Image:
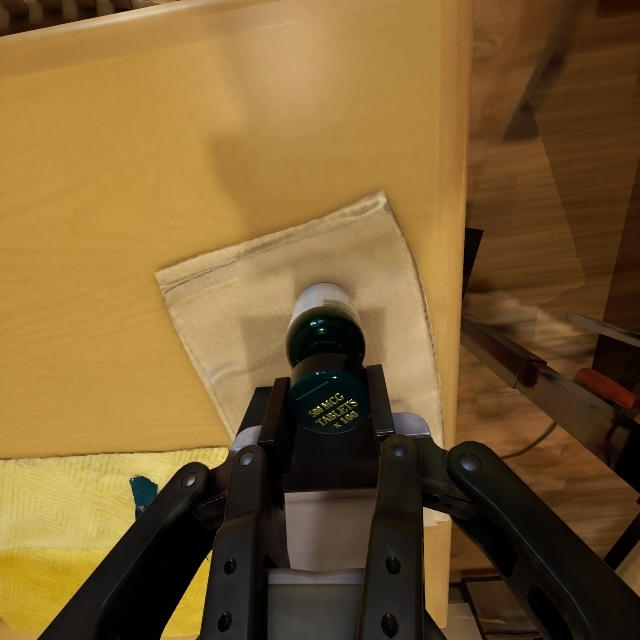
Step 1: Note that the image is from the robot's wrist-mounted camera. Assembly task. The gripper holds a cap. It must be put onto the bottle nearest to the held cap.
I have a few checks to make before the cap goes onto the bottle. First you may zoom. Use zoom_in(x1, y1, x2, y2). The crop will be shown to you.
zoom_in(270, 330, 390, 450)
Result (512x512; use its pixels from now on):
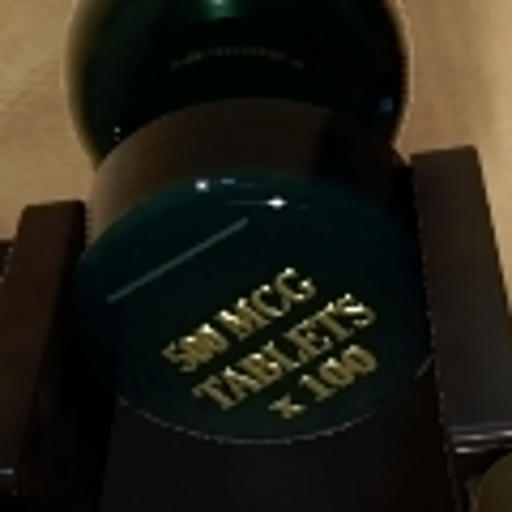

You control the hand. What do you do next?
Tilt the cap's tail end 11.3° toward the viewer, pivoting on its leading end. Shift the cap 1.8 mm to the left and 3.6 mm toward the viewer. Then guide it straight on.
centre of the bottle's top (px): [238, 169]
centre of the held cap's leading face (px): [254, 231]
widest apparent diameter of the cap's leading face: 346 px
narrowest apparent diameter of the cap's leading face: 255 px
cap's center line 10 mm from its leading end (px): [255, 298]
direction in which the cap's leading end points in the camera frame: [0.02, -0.51, 0.86]
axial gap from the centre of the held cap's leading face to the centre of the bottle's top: 8.0 mm
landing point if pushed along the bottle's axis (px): [253, 194]
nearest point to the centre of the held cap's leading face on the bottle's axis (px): [238, 204]
